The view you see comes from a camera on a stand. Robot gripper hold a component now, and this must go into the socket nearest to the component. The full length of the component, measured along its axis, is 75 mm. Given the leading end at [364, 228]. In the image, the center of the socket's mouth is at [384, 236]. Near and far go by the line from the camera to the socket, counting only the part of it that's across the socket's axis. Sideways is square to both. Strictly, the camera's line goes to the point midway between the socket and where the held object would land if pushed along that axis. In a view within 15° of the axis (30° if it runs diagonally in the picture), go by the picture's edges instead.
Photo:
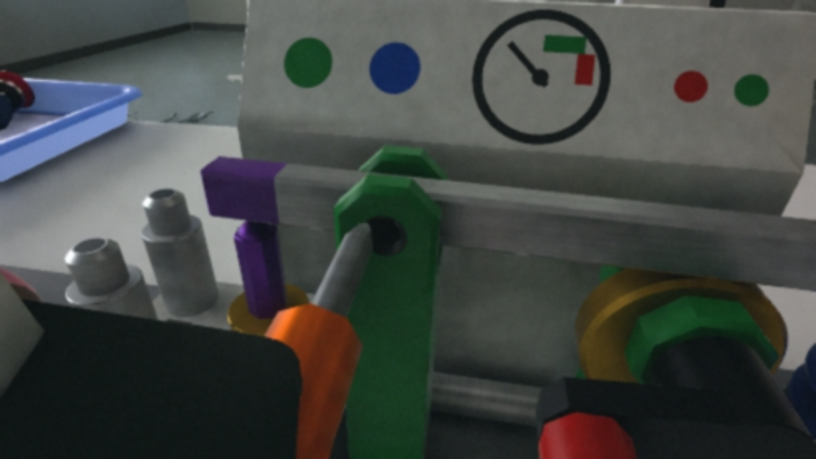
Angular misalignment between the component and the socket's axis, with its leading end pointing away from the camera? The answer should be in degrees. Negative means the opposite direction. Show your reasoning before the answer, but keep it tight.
If it were straight, the component would be seen about 34° from end-on
It's seen about 32° from end-on
Its back end leans 34 - 32 = 2° toward the camera, so its leading end points away from the camera
Final answer: 2
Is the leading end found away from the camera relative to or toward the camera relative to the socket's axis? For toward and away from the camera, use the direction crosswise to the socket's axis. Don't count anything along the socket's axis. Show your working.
Leading end at [364, 228], socket at [384, 236]
Gap along the axis ≈ 6.1 mm
Pushed straight in, it lands at [371, 214]
Its miss has a component of 14.5 px toward the camera
Scale that way ≈ 3.74 px/mm
Offset = 14.5 / 3.74 = 3.9 mm
Final answer: Toward
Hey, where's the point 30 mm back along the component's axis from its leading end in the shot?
[322, 325]
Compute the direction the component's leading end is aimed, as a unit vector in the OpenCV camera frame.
[0.13, -0.49, 0.86]
